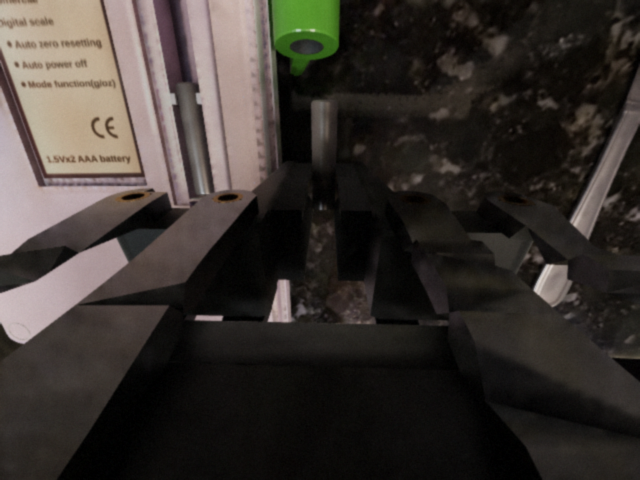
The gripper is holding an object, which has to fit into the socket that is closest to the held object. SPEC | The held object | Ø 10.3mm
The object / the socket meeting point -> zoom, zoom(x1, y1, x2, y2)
zoom(150, 0, 380, 230)
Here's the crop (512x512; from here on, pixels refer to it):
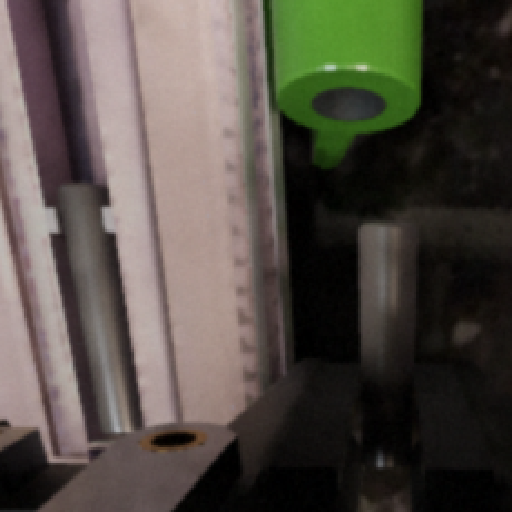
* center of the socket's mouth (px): [348, 105]
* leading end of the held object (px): [388, 223]
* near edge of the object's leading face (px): [389, 220]
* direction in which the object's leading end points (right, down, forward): [0.00, -0.90, -0.43]
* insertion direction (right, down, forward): [0.00, -0.95, -0.32]
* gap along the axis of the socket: 17.7 mm
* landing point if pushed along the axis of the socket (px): [388, 100]
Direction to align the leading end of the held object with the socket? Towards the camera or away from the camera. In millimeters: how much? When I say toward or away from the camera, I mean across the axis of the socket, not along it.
away, 1.8 mm
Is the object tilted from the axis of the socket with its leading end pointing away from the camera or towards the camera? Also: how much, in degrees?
towards, 7 deg
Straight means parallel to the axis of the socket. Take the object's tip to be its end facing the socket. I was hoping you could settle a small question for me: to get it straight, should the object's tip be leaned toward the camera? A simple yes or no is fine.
No
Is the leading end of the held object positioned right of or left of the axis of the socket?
right
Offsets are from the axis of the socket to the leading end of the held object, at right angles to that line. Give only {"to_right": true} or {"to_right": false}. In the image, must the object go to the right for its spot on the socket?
{"to_right": false}
